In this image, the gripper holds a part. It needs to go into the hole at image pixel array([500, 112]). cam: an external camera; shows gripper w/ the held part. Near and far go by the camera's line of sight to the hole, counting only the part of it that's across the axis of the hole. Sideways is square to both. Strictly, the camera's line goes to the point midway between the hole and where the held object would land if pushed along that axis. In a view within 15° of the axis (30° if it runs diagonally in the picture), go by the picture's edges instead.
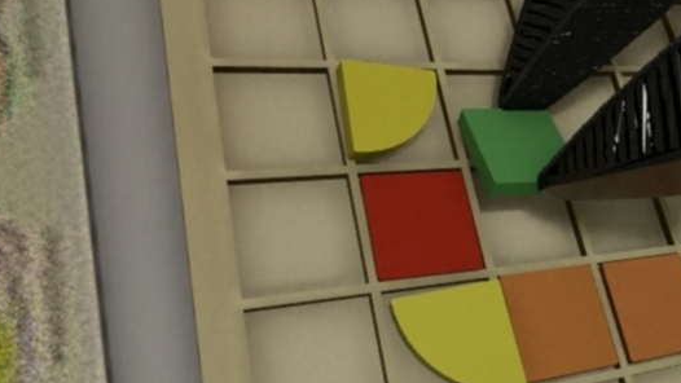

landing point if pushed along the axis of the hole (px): (509, 164)
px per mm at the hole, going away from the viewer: 2.8
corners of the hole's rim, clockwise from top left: (443, 68), (531, 69), (557, 155), (466, 160)
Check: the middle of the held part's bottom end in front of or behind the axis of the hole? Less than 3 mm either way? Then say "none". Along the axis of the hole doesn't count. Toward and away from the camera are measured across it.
in front
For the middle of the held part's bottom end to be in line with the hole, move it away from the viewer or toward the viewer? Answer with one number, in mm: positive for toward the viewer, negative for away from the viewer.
-11.9
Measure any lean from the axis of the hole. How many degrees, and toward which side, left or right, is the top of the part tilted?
11 degrees, left
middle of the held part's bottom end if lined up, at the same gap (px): (507, 103)
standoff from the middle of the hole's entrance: 4.6 mm
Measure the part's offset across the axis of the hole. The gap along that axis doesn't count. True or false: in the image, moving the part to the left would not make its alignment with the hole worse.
True
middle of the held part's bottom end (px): (516, 156)
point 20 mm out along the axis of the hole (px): (530, 72)
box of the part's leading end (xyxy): [455, 121, 578, 196]
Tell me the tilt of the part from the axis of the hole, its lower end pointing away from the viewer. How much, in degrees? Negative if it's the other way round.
-13
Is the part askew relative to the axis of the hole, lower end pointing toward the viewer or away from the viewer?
toward
